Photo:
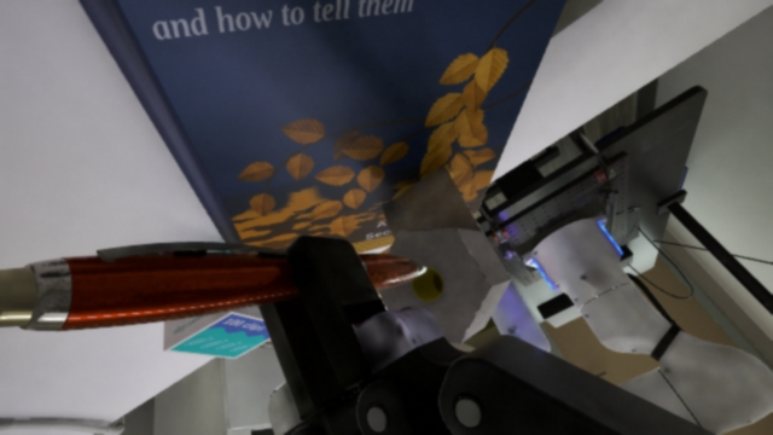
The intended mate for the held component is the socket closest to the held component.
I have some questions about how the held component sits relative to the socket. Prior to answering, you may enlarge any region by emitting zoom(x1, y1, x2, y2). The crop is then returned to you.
zoom(360, 200, 490, 330)
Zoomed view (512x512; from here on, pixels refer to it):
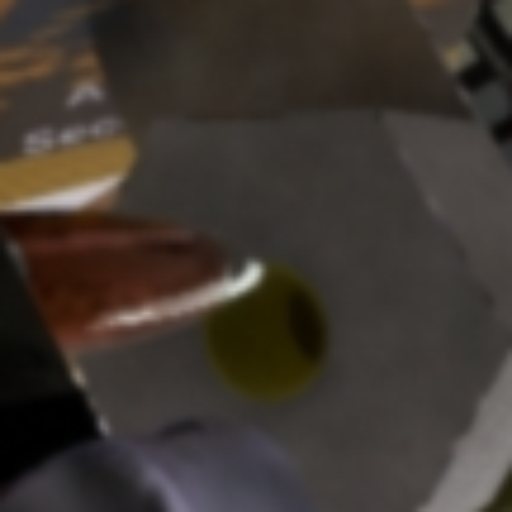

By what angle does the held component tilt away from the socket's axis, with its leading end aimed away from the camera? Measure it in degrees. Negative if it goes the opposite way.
-1

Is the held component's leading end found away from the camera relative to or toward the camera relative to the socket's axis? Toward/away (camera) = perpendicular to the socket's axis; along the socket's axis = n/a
Toward

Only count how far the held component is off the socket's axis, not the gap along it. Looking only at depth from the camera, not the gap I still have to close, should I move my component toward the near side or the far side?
Toward the far side.

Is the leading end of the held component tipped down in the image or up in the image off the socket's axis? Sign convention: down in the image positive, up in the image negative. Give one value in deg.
1
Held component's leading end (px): [248, 268]
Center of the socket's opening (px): [264, 331]
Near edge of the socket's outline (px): [321, 322]
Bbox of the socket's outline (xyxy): [209, 269, 322, 394]
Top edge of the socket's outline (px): [253, 269]
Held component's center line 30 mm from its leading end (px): [114, 277]
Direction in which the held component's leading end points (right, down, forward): [0.52, 0.09, 0.85]
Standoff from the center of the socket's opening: 15 mm
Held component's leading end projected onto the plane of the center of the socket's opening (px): [298, 262]
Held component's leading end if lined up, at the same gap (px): [212, 342]
